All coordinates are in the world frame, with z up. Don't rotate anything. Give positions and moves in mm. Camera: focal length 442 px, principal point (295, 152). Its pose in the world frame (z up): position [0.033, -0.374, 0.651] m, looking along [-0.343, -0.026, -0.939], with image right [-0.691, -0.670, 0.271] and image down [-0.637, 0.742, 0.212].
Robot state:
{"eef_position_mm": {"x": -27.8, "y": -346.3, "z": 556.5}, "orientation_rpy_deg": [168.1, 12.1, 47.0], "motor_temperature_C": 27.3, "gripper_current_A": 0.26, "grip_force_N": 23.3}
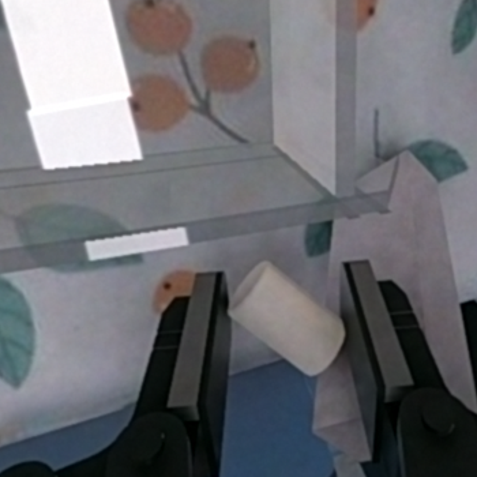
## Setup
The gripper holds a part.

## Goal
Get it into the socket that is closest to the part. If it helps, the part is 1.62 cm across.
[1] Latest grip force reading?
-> 23.3 N
